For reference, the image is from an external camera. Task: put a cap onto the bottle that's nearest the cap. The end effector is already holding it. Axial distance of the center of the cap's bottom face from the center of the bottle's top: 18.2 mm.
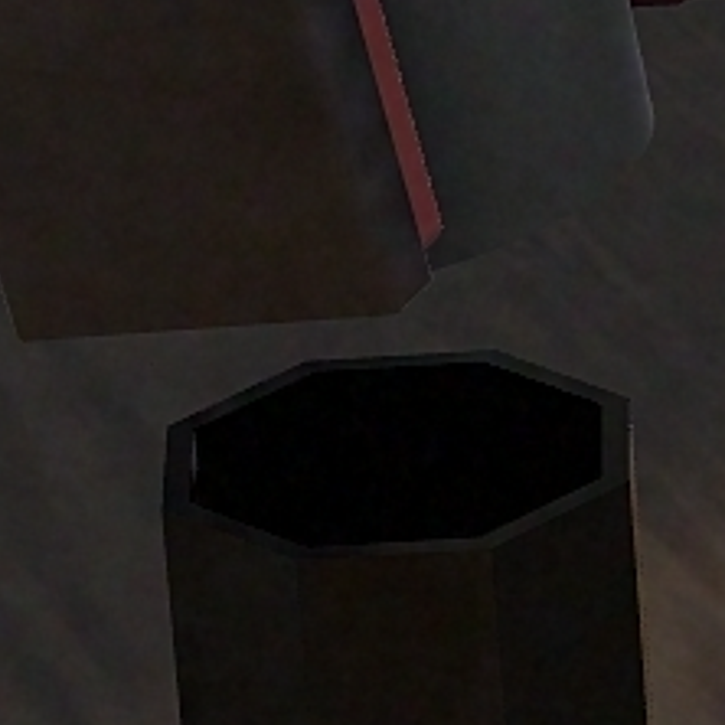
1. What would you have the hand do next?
Tilt the cap's tail end 7 degrees right and 3 degrees towards the camera, pivoting on its lower end. Shift the cap 1.1 mm right and 6.0 mm away from the camera. Then push it straight on.

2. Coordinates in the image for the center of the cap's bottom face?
[351, 179]

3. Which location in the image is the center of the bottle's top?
[395, 452]

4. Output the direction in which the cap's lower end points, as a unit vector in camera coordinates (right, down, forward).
[0.22, 0.90, 0.36]

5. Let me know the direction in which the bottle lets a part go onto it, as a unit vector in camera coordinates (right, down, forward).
[0.10, 0.90, 0.43]

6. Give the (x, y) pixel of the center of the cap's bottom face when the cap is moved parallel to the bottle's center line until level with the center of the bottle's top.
[378, 503]
